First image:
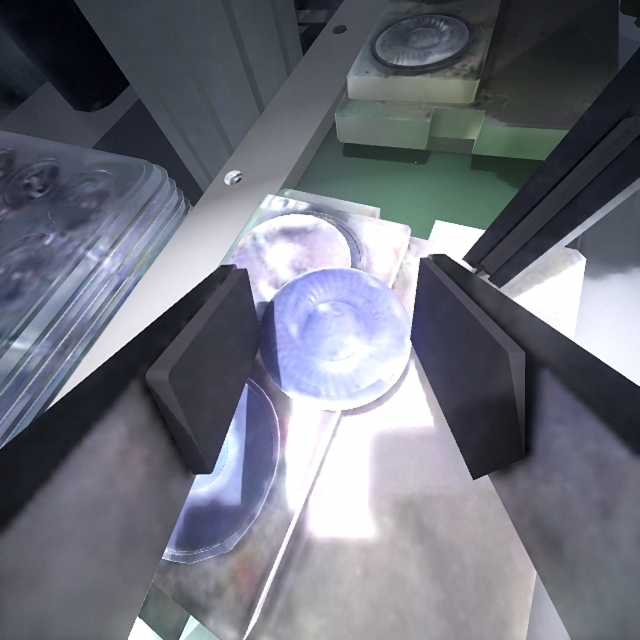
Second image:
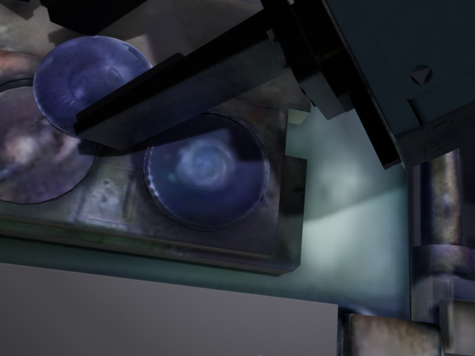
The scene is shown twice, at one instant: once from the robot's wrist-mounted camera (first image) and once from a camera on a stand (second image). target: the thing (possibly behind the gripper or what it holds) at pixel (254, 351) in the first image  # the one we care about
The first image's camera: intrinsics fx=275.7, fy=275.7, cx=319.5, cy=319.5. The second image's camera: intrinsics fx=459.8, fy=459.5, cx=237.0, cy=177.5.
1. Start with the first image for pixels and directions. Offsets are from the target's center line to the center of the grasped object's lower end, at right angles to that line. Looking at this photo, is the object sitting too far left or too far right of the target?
It's sitting too far right.

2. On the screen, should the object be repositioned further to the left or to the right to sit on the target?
It should be repositioned further to the left.

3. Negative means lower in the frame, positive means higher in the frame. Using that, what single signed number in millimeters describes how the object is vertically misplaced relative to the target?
+3.8 mm

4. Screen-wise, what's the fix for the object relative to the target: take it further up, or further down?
Take it further down on the screen.

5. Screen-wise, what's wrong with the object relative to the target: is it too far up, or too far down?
It's too far up on the screen.

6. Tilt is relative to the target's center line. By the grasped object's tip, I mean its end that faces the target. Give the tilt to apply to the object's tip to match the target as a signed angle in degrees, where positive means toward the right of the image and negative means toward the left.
+5°

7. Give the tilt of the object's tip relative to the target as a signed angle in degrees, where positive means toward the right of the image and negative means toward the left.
-5°
